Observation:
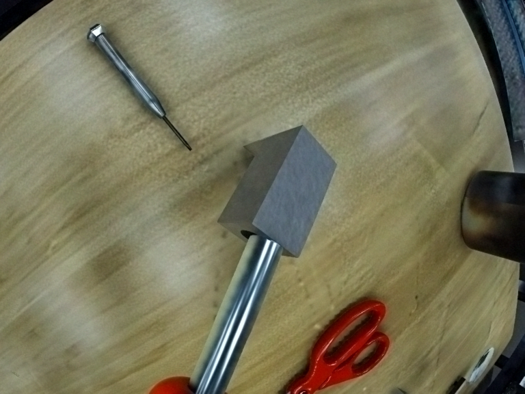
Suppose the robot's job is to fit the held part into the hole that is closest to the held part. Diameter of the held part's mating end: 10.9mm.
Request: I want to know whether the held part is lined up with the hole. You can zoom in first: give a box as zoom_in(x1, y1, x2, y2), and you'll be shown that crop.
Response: zoom_in(170, 200, 340, 370)
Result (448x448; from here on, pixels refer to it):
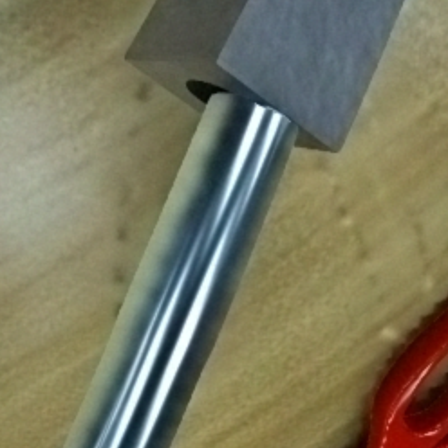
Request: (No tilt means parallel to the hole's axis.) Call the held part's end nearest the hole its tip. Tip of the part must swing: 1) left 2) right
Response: 2
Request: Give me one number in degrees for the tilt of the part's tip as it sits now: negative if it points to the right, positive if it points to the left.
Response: +4°
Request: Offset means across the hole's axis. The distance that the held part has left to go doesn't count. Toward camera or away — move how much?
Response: 6.1 mm away from the camera.
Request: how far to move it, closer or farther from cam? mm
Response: farther, 6.1 mm
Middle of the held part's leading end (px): [255, 111]
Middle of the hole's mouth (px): [227, 104]
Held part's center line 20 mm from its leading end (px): [188, 274]
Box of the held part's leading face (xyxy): [211, 90, 300, 130]
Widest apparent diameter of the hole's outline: 94 px
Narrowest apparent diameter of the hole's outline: 23 px
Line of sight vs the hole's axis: 76°
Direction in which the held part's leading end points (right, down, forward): [0.37, -0.85, 0.38]
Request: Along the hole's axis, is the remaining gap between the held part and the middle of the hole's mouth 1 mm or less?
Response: Yes
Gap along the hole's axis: 0.9 mm
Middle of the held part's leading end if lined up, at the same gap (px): [224, 110]
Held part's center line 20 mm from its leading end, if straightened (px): [176, 269]
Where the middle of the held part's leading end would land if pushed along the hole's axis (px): [258, 104]
